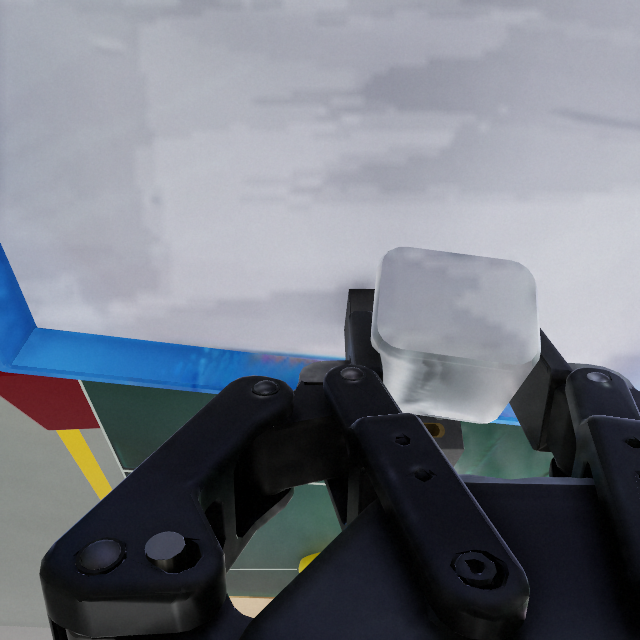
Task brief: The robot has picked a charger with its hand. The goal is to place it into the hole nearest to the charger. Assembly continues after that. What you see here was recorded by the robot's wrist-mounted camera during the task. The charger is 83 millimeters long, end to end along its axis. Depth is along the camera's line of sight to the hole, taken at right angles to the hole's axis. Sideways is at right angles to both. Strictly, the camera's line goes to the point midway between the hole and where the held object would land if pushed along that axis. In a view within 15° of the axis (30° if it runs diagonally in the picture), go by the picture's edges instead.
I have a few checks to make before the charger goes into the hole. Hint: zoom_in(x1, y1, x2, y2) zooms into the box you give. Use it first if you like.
zoom_in(280, 230, 530, 480)
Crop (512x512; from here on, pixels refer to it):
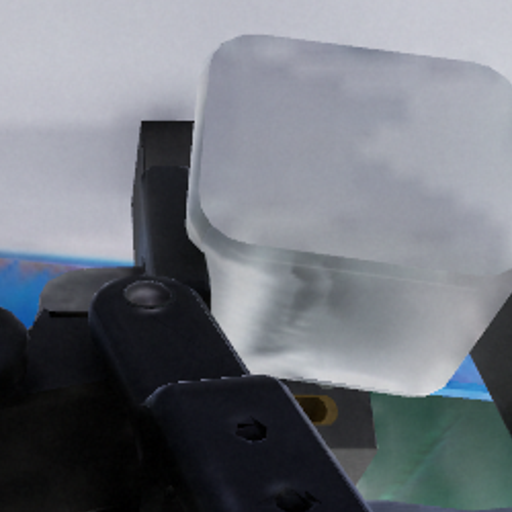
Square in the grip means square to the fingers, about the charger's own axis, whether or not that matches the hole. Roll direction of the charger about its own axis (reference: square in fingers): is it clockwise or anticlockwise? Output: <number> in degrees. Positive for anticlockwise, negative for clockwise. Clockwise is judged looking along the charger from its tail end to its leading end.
-5
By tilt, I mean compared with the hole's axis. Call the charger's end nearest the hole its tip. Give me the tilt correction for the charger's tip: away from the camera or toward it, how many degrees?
Toward the camera, 6°
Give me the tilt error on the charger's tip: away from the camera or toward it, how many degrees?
Away from the camera, 6°
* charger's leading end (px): x=271, y=376
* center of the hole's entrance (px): x=262, y=410
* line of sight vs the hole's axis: 25°
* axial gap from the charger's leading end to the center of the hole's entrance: 14.8 mm
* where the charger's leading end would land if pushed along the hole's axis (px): x=258, y=410
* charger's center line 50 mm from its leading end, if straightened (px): x=328, y=227
